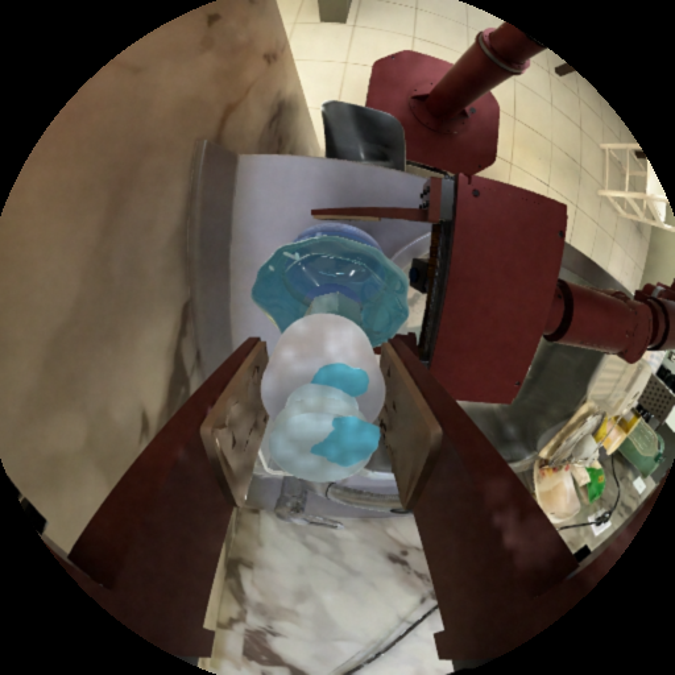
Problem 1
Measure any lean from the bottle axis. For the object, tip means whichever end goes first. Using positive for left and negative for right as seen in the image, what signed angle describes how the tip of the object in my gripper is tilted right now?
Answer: 1.7°
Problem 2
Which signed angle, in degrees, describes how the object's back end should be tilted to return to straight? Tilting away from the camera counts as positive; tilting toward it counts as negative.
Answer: +6.9°
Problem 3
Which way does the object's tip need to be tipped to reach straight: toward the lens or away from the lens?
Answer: Toward the lens, by 6.9°.
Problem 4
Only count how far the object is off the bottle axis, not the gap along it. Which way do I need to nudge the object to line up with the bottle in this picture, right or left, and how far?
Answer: Right, 2.4 mm
